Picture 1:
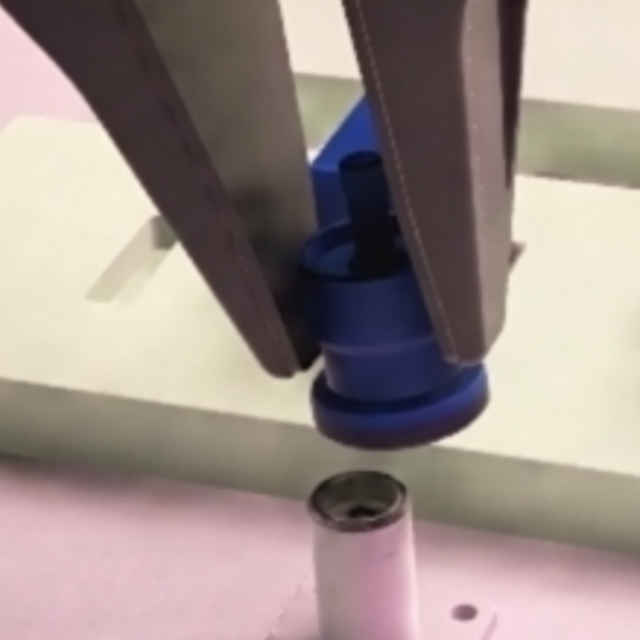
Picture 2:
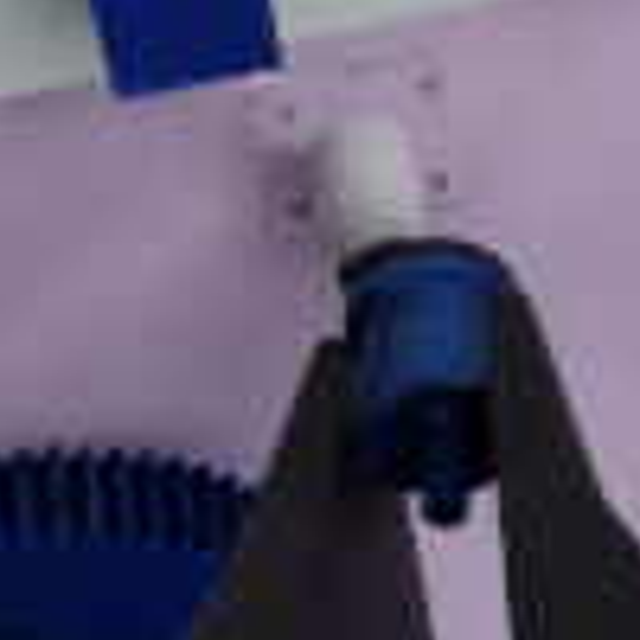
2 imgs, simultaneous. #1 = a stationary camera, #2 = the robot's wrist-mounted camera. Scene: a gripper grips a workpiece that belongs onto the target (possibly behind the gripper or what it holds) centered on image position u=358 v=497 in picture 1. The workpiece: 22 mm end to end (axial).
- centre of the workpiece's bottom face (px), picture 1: (402, 412)
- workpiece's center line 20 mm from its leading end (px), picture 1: (364, 181)
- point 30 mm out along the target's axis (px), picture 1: (334, 170)
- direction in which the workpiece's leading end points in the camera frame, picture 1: [0.16, 0.86, 0.48]
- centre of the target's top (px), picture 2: (388, 276)
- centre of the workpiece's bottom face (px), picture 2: (432, 299)
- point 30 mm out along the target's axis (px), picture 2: (457, 579)
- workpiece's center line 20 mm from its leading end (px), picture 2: (444, 493)
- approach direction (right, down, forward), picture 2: [-0.14, -0.63, 0.77]
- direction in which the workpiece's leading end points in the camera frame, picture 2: [0.01, -0.58, 0.82]
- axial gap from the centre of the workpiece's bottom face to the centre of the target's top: 6.5 mm
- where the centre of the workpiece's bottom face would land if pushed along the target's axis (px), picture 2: (417, 240)
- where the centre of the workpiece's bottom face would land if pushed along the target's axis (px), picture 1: (406, 478)

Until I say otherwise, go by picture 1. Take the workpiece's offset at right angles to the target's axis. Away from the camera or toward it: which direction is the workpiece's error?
Away from the camera.

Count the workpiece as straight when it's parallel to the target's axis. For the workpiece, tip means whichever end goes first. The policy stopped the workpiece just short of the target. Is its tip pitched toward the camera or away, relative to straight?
Its tip is pitched toward the camera.

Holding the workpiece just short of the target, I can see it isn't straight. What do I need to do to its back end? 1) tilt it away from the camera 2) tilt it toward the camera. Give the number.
2

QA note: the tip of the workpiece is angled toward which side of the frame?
Right

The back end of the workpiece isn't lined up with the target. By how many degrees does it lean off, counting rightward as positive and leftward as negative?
-5.1°

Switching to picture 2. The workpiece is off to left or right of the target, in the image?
Right

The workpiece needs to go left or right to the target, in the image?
Left
